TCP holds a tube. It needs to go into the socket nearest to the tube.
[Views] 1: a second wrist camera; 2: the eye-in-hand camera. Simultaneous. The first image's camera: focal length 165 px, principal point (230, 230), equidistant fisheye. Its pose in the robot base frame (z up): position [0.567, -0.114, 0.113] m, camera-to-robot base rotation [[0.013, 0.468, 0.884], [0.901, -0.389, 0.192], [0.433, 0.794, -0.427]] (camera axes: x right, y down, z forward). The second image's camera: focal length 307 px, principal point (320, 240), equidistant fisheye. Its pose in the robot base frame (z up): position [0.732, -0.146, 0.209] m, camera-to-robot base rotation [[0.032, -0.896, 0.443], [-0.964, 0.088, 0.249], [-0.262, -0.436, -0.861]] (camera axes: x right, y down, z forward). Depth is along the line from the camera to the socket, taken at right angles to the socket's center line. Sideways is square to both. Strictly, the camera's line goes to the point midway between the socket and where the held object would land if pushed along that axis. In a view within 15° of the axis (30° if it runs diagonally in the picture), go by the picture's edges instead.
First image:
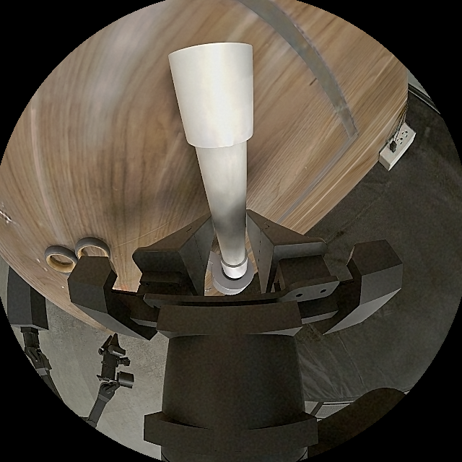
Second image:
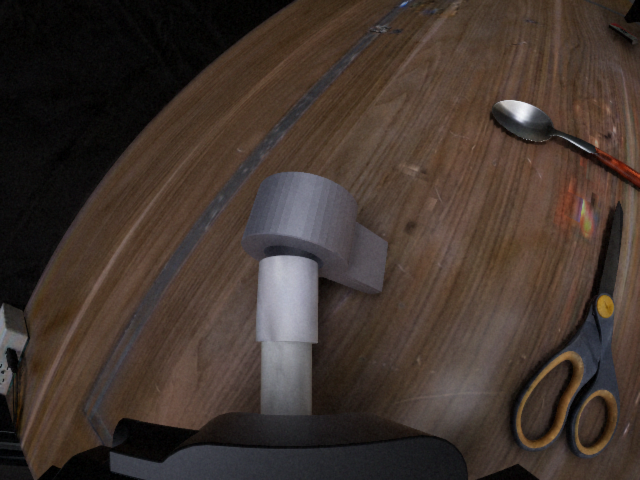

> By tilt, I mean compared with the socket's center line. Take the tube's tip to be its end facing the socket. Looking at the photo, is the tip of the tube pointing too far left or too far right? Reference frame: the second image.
It's pointing too far left.
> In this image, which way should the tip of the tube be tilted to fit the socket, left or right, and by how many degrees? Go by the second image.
Right, 12 degrees
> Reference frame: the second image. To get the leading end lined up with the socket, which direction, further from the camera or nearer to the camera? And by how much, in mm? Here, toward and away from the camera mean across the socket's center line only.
nearer, 2.0 mm
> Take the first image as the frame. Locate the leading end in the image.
(235, 267)
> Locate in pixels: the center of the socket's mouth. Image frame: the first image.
(233, 269)
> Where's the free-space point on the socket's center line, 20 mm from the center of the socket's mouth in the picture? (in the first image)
(235, 264)
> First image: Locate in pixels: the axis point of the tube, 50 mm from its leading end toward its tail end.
(233, 252)
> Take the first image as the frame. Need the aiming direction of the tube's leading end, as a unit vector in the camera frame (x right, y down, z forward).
[0.06, 0.54, 0.84]
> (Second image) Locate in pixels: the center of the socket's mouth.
(293, 258)
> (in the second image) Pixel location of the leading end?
(288, 264)
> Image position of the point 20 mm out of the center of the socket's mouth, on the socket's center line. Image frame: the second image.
(285, 292)
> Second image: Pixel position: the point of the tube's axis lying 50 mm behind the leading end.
(286, 353)
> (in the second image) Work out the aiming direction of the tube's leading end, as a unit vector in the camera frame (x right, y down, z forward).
[0.00, -0.93, 0.37]
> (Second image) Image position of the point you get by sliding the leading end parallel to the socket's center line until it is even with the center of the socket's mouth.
(290, 258)
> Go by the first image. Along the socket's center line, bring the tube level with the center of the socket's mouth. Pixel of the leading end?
(234, 267)
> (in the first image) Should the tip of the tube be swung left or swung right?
It should be swung left.
